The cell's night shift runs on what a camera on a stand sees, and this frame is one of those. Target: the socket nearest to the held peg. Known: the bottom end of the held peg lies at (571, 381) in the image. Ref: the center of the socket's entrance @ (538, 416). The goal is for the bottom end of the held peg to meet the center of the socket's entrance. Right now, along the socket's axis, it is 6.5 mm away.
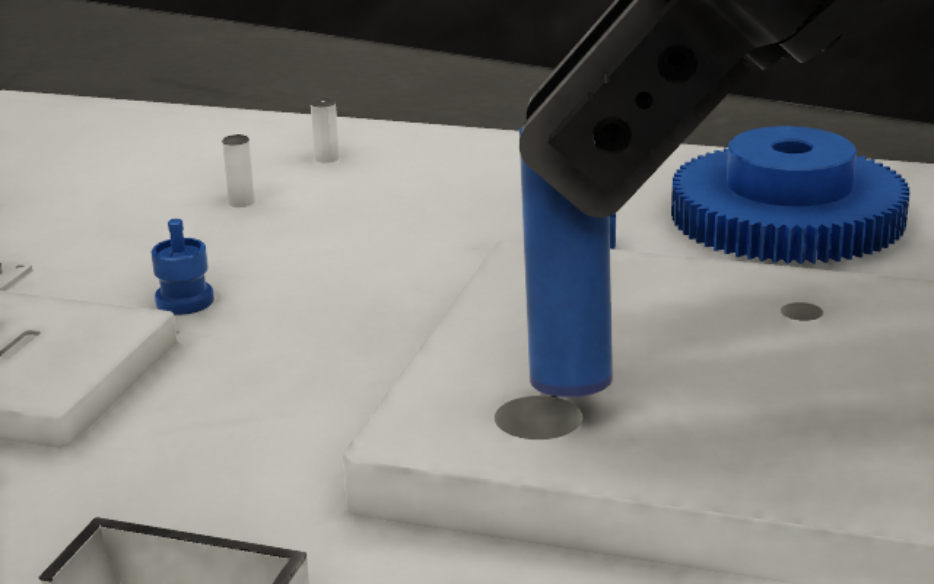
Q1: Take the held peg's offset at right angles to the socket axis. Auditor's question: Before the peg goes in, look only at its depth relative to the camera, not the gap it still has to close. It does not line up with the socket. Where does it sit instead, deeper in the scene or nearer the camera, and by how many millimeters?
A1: Deeper in the scene, 2.1 mm

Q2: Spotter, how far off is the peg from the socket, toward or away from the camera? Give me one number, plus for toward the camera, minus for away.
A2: -2.1 mm

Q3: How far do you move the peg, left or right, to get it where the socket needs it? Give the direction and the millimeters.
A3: 6.4 mm left

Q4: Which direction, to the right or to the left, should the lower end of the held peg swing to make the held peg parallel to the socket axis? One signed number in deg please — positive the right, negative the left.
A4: -2

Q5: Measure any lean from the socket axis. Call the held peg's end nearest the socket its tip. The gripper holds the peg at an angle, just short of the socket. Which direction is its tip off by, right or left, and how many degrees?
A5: Right, 2 degrees

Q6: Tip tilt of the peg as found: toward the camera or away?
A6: As found, the tip is tilted 6° toward the camera.

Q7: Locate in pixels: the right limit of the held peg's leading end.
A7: (613, 380)

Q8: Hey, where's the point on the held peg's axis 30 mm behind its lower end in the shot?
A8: (566, 233)

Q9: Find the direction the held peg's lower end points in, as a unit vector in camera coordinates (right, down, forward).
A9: [0.05, 0.94, 0.33]

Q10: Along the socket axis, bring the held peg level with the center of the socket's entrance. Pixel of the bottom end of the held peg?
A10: (571, 411)

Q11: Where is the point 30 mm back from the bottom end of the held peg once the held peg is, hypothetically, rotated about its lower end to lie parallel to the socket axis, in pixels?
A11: (571, 238)

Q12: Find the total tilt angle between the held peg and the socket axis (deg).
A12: 6°
